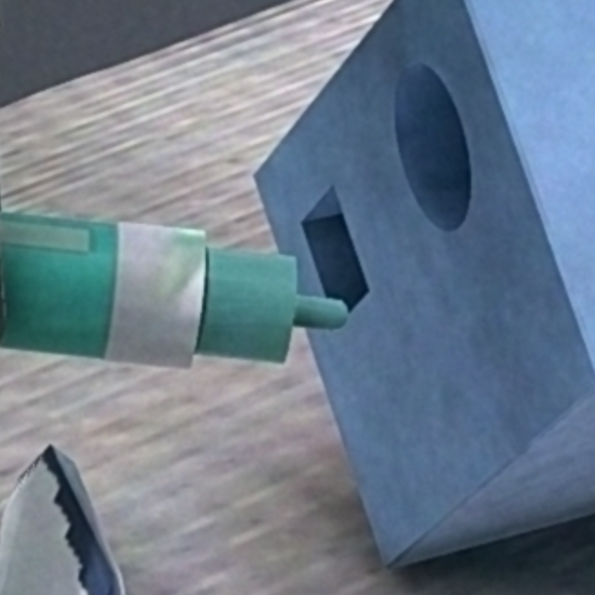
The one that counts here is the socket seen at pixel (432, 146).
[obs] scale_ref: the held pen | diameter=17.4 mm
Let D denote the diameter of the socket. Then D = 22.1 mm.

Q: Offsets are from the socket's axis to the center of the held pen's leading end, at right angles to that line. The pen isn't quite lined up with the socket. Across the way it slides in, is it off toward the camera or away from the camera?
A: toward
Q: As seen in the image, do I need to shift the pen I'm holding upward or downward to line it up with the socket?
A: upward
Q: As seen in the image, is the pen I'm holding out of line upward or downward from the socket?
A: downward
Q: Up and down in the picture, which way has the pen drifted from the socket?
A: Down
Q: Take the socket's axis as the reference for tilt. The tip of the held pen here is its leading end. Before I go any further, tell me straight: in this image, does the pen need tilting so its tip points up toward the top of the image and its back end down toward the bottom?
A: Yes
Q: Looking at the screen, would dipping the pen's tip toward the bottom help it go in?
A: No
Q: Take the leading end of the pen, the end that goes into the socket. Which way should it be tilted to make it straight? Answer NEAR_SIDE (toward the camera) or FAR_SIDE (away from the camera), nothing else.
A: FAR_SIDE
